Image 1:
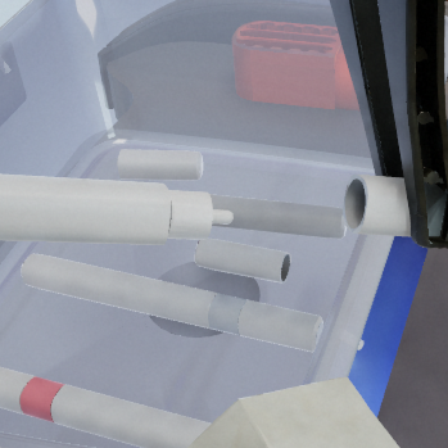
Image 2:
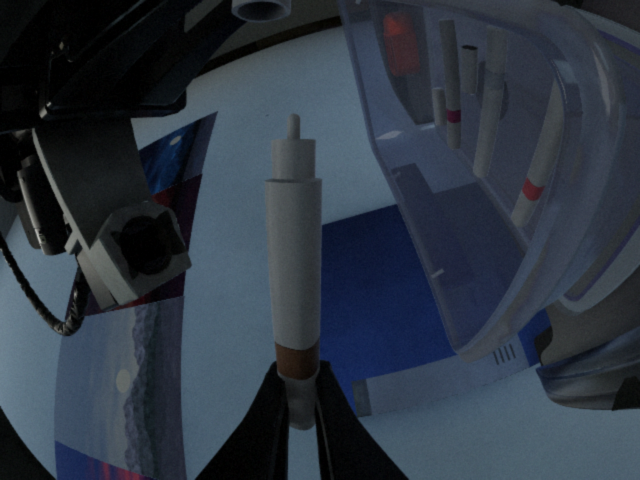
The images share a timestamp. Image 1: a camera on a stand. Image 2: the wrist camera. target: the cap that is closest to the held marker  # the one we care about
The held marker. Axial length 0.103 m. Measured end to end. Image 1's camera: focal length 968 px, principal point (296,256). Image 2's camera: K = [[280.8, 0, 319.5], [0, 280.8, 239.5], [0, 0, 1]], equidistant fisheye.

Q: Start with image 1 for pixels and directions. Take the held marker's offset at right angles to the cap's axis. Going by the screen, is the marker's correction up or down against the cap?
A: The correction is up on the screen.
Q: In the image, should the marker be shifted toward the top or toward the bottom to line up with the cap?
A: Toward the top
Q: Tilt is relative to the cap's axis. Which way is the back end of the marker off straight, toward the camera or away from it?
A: Toward the camera, by 1.6°.
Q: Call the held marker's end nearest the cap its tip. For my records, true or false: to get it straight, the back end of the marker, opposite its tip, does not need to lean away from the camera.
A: False
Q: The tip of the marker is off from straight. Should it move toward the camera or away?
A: toward
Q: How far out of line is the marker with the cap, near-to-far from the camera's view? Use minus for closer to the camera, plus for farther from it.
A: +6.6 mm
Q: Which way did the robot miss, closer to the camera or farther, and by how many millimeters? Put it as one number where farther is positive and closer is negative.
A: +6.6 mm
